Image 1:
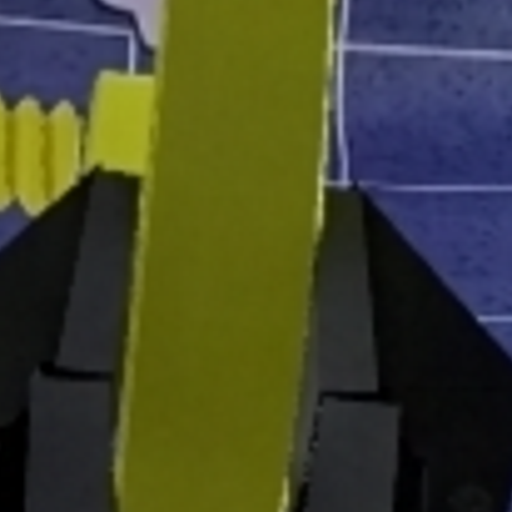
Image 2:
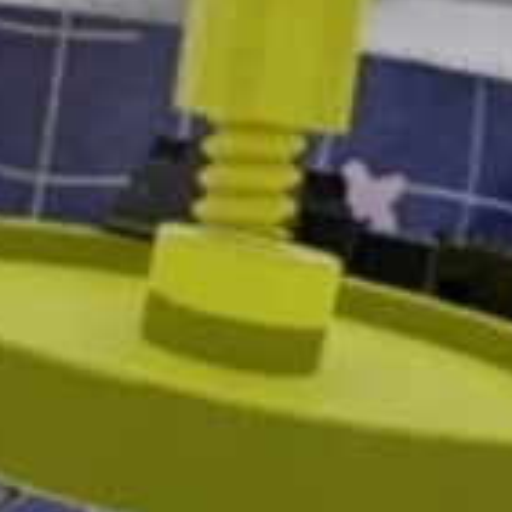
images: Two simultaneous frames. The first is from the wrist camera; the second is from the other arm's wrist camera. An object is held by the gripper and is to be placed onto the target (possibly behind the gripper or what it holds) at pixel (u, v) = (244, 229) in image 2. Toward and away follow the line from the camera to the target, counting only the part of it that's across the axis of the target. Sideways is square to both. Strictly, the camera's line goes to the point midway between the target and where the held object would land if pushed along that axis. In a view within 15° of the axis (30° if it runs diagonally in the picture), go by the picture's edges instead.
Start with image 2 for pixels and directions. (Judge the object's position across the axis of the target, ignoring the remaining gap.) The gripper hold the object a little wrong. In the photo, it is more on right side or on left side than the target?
Right side

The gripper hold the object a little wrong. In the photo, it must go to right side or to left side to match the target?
Left side

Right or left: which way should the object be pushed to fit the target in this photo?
It should be pushed to the left.
